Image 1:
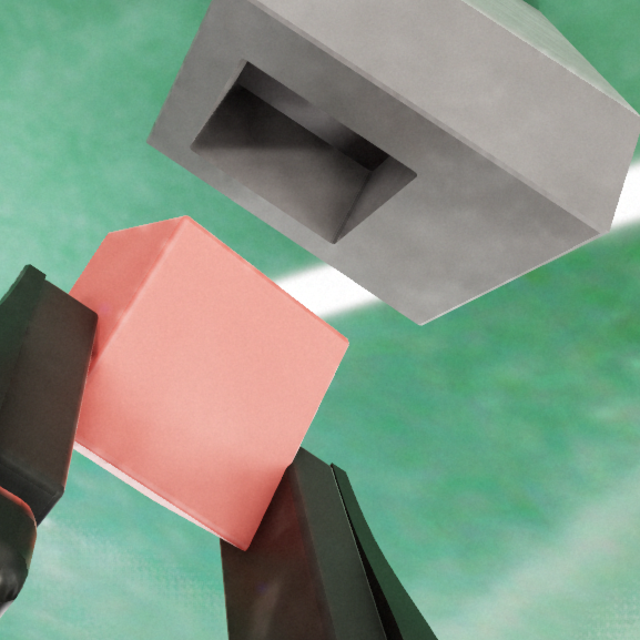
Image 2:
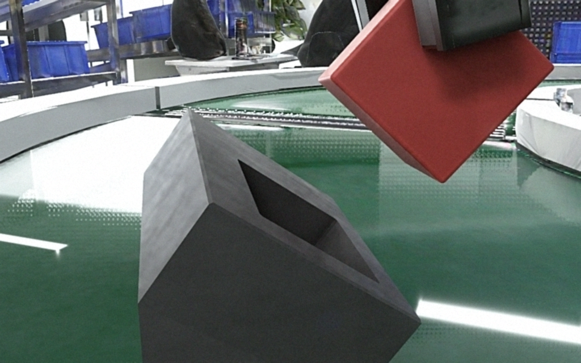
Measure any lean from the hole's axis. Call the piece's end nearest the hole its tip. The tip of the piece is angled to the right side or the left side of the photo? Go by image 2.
It is angled to the left side.

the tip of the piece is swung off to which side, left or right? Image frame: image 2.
left

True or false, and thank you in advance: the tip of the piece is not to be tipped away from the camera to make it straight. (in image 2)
False

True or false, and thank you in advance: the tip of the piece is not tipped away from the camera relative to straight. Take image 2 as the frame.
True

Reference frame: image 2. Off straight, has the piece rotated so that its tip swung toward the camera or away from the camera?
Toward the camera
